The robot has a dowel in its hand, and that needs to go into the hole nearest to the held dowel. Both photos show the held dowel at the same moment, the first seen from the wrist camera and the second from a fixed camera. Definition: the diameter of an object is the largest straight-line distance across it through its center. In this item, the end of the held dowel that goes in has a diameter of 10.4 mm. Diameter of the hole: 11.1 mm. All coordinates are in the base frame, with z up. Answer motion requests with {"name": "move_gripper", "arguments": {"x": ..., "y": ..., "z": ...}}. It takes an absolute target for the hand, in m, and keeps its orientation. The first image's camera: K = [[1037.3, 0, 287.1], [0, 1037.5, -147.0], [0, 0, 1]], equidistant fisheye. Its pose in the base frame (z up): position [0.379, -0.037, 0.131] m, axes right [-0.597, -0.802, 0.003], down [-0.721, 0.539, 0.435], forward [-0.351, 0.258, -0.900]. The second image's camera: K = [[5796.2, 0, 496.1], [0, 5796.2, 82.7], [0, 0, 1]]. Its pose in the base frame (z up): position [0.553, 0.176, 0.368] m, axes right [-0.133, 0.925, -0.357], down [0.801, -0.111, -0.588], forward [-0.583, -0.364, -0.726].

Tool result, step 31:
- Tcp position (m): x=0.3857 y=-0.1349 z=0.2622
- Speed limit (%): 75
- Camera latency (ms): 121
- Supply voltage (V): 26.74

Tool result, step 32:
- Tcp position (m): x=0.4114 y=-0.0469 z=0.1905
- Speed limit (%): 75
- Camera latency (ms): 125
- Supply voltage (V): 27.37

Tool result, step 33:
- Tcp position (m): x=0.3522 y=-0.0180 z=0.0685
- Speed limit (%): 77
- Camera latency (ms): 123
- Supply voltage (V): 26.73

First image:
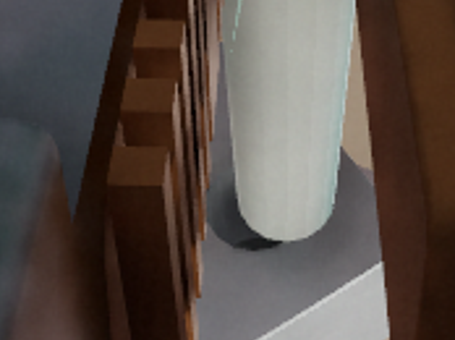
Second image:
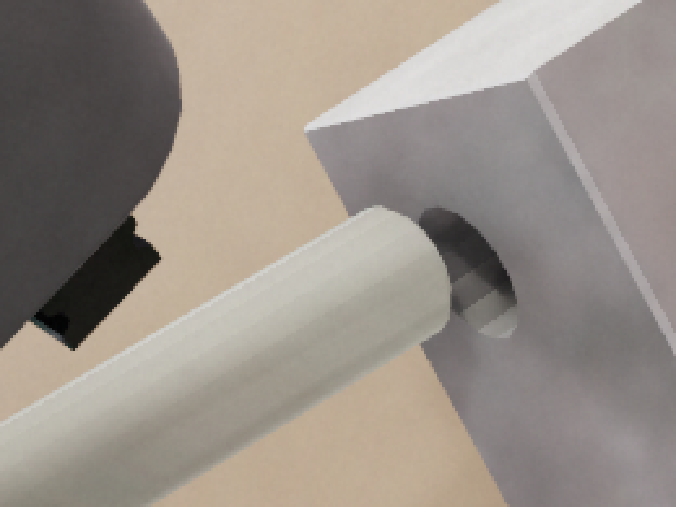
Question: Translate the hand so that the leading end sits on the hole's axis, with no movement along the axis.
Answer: {"name": "move_gripper", "arguments": {"x": 0.3544, "y": -0.0152, "z": 0.0681}}
